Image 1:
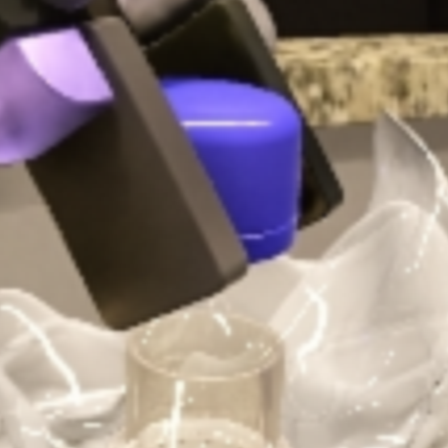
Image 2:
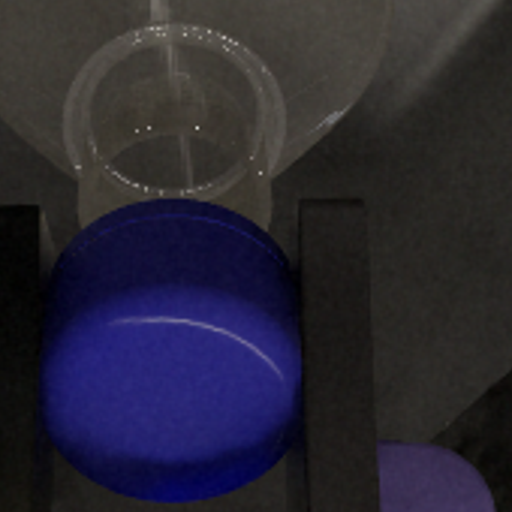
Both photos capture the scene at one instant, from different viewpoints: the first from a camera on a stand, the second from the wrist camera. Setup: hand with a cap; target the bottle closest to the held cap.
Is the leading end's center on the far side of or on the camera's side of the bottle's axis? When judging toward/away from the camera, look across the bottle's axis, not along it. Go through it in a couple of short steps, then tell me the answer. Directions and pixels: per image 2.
Image 2: leading end at x=171, y=309, bottle at x=174, y=209
Image 1: leading end at x=195, y=227, bottle at x=205, y=343
Let g be the gap along the axis, d the offset away from image 2's camera, and s the offset to the right in image 2
s ≈ -0.4 mm
In image 2 it looks 11.7 mm out along the axis: 0.54 g + 0.84 d = 11.7
In image 1 it looks 17.0 mm out along the axis: 0.9 g + 0.21 d - 0.38 s = 17.0
Solving: g = 18.2 mm, d = 2.2 mm
Answer: far side
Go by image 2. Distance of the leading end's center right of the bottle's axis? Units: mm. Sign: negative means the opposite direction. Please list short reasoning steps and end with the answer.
Leading end at x=171, y=309, bottle at x=174, y=209
Gap along the axis ≈ 18.3 mm
Pushed straight on, it lands at x=171, y=223
Its miss has a component of 3.0 px left
Scale that way ≈ 7.7 px/mm
Offset = 3.0 / 7.7 = 0.4 mm
Answer: -0.4
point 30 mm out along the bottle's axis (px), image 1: x=206, y=152
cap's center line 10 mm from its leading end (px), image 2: x=171, y=359
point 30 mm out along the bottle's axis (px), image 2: x=175, y=360
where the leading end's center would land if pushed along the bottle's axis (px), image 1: x=194, y=339
